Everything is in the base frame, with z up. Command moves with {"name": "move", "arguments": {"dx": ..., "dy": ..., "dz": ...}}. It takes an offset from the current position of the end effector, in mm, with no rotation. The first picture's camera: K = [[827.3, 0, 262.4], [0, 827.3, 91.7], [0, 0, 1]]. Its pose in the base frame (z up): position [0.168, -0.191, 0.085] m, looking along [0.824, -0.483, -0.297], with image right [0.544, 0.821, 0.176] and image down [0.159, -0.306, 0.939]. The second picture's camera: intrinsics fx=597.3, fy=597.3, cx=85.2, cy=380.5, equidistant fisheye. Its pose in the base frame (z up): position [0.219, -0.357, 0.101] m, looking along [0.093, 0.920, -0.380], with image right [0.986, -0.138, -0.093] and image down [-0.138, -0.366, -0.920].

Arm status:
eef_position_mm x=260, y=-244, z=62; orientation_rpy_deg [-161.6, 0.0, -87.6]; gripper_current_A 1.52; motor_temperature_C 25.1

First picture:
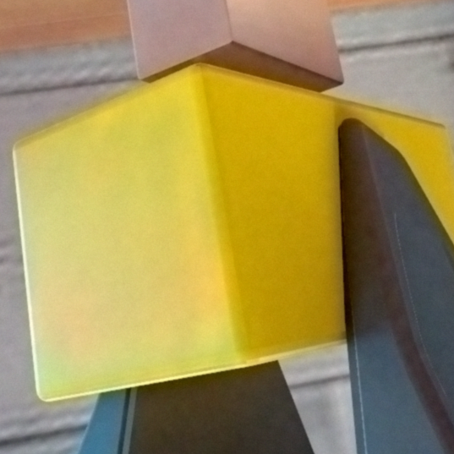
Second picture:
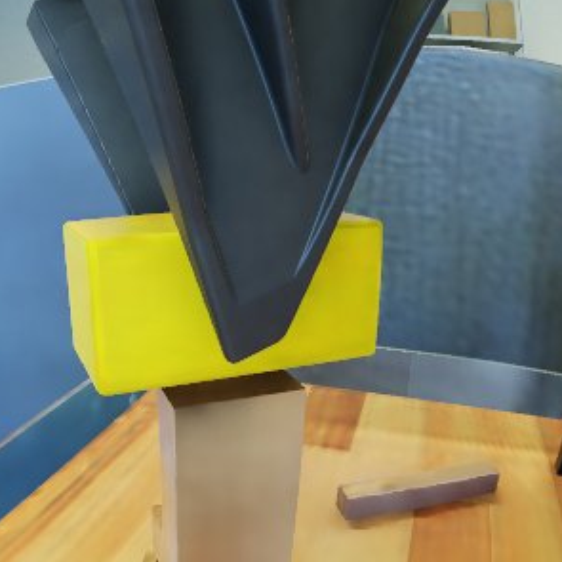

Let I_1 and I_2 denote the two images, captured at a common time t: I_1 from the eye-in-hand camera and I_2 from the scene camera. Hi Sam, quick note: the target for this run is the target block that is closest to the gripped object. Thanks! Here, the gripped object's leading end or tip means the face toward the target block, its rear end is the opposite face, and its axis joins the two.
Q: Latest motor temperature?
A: 25.1 C

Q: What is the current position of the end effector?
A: x=260, y=-244, z=62

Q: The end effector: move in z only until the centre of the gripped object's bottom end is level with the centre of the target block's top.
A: {"name": "move", "arguments": {"dx": 0, "dy": 0, "dz": -7}}
